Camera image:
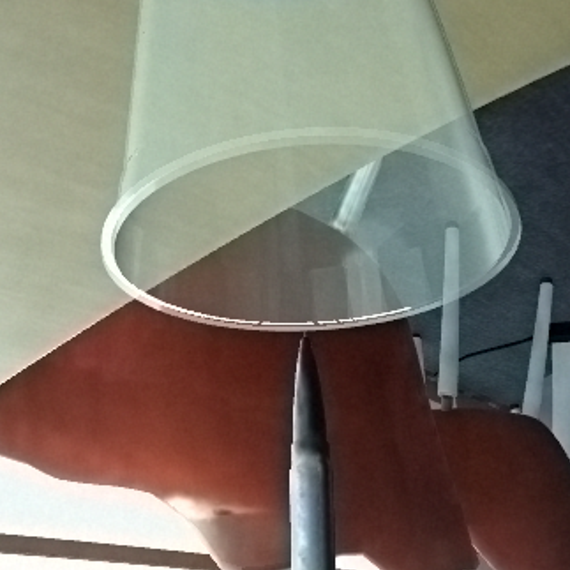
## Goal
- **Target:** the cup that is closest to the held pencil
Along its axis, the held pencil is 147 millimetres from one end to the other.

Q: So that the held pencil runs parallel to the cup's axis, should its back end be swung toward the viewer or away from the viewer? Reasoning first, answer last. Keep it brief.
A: If it were straight, the held pencil would be seen about 67° from end-on
It's seen about 64° from end-on
Its back end leans 67 - 64 = 3° toward the viewer, so its leading end points away from the viewer
So: Away

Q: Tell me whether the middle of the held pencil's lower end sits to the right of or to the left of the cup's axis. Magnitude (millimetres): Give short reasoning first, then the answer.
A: Leading end at (305, 332), cup at (313, 251)
Gap along the axis ≈ 22.9 mm
Pushed straight in, it lands at (295, 239)
Its miss has a component of 16.5 px to the left
Scale that way ≈ 4.45 px/mm
Offset = 16.5 / 4.45 = 3.7 mm
So: Left, 3.7 mm

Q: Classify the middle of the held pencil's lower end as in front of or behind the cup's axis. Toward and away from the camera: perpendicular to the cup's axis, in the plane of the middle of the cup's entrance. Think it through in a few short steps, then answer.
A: Leading end at (305, 332), cup at (313, 251)
Gap along the axis ≈ 22.9 mm
Pushed straight in, it lands at (295, 239)
Its miss has a component of 13.1 px toward the viewer
Scale that way ≈ 2.1 px/mm
Offset = 13.1 / 2.1 = 6.2 mm
So: In front

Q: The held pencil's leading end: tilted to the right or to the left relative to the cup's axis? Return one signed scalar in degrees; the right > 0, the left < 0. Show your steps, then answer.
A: Leading end at (305, 332)
30 mm back along its center line: (310, 465)
If it were straight, that would be at (316, 466)
The difference has a component of 5.5 px to the left
At about 4.89 px/mm, that's 5.5 / 4.89 = 1.1 mm
Its back end leans asin(1.1 / 30) = 2° that way, so its leading end points to the right
So: 2

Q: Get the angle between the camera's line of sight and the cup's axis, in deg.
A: 62 degrees

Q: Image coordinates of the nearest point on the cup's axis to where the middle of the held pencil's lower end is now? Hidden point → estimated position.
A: (323, 342)

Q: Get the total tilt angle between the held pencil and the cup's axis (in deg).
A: 3 degrees
